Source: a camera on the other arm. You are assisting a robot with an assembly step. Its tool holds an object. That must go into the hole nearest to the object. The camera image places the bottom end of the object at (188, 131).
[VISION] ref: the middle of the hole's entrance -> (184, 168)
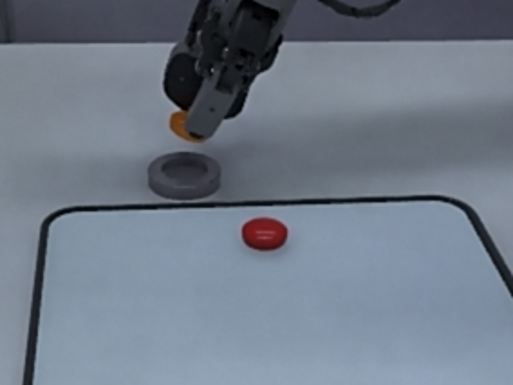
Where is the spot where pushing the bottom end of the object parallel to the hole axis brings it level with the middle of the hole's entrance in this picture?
(187, 168)

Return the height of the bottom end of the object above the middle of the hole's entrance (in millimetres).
28.5

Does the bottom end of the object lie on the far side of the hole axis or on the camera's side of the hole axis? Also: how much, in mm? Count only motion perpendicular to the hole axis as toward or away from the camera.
Can't tell exactly from this view: somewhere between 7.0 mm to the camera's side and 4.0 mm to the far side. I'd look again from closer, or from another side.

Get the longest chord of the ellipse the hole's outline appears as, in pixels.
47

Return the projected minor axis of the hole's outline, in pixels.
23

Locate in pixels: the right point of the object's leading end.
(207, 138)

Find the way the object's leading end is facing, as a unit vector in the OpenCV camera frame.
[-0.33, 0.70, 0.63]
